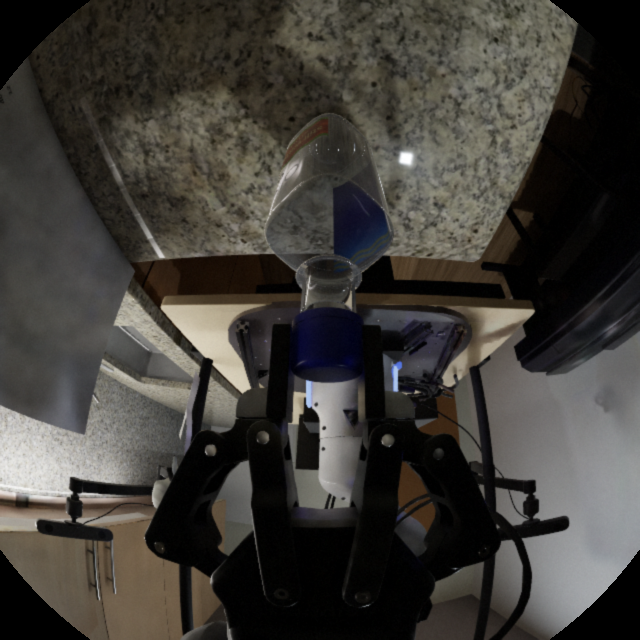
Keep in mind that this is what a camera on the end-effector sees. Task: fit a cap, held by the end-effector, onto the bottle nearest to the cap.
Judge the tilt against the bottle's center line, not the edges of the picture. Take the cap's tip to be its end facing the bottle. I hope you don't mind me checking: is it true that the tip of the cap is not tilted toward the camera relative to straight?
No

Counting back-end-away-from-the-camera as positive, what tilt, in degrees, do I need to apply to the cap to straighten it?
-3 degrees

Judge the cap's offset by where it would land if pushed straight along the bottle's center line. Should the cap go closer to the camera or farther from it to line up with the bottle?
Farther

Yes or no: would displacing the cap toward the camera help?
No

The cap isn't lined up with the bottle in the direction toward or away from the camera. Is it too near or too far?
Too near
